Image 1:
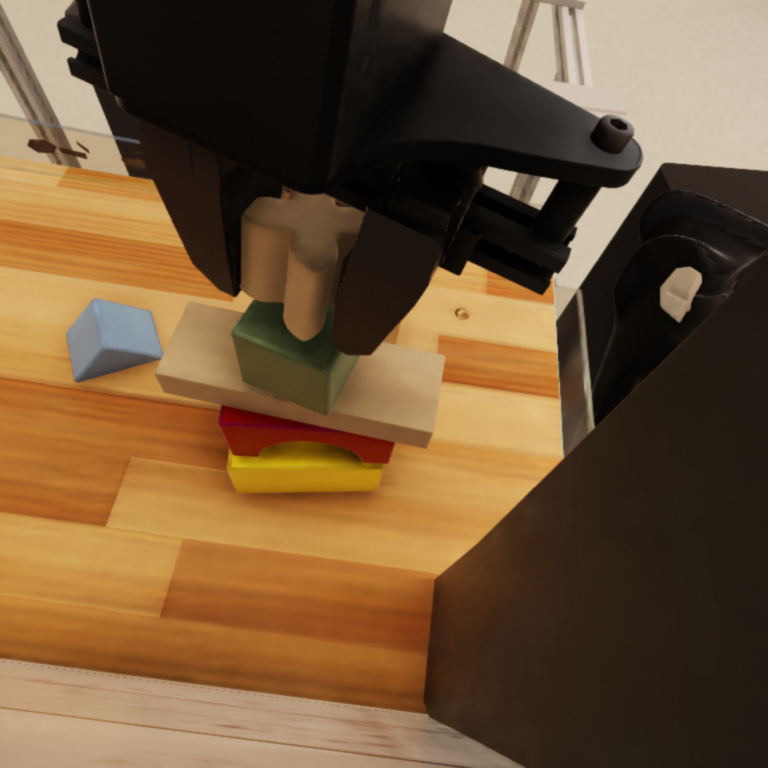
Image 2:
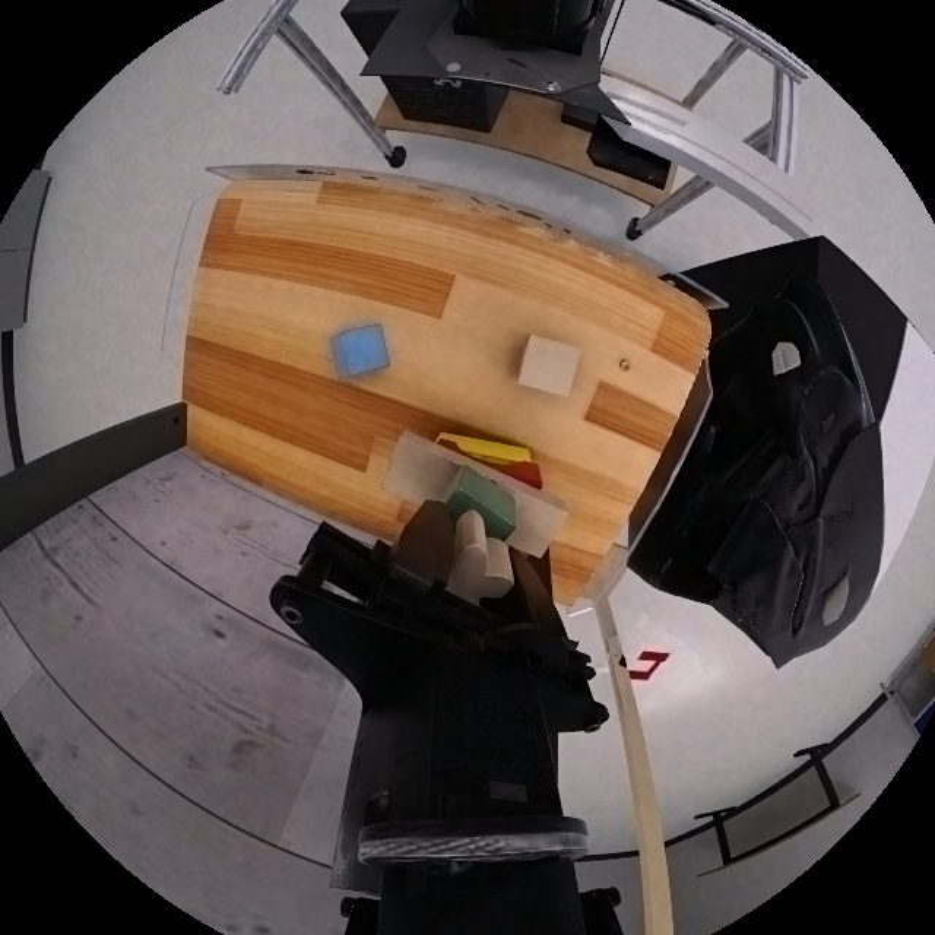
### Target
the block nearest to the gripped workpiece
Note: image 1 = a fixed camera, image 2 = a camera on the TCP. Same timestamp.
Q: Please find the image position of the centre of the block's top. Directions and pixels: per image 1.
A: (303, 311)
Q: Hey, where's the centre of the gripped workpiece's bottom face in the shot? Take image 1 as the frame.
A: (303, 291)
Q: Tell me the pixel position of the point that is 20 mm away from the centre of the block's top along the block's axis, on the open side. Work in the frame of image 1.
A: (299, 261)
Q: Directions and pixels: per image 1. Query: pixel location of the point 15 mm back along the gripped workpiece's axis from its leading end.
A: (309, 249)
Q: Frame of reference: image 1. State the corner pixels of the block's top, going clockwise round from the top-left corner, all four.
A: (281, 257), (372, 293), (328, 373), (228, 331)
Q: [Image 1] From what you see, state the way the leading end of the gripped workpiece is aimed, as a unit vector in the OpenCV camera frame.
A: [-0.22, 0.50, 0.84]
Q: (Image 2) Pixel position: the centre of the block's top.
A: (467, 534)
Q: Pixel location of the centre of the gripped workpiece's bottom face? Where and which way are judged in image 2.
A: (466, 545)
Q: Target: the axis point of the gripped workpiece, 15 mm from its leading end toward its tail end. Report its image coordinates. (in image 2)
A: (467, 567)
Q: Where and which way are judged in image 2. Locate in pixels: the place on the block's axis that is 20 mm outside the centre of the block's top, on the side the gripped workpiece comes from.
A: (461, 562)
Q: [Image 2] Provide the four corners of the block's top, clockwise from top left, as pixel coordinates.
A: (458, 488), (517, 528), (476, 573), (420, 538)
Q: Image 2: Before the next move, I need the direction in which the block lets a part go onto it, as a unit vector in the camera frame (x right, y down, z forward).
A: [0.11, -0.35, 0.93]
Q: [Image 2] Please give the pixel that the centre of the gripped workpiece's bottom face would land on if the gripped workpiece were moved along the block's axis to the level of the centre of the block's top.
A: (469, 533)
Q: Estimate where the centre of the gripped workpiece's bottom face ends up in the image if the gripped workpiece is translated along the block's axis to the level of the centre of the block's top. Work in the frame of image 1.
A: (304, 311)
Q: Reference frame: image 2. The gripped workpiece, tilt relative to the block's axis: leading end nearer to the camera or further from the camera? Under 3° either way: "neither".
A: neither
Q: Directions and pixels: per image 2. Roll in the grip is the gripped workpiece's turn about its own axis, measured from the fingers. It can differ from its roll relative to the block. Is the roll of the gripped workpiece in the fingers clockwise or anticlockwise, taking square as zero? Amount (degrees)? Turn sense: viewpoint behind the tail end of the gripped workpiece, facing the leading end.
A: 18.7° clockwise
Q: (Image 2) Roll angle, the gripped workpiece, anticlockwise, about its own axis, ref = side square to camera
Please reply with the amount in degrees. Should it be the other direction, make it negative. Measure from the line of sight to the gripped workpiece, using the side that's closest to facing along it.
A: 34.8
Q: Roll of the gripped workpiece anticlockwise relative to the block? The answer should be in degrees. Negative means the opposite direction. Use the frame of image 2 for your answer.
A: -18.8
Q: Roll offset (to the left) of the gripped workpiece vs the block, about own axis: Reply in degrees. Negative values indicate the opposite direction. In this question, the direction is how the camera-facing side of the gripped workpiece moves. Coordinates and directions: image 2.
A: -18.8
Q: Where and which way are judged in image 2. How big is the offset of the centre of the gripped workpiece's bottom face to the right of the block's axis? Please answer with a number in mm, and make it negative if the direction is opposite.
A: 0.4
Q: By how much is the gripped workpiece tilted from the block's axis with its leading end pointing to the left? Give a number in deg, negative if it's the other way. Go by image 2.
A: 7.2
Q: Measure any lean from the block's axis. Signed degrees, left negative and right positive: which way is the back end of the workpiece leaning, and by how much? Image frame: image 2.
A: +7.2°
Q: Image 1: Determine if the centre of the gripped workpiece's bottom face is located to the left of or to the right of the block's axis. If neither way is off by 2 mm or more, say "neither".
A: neither
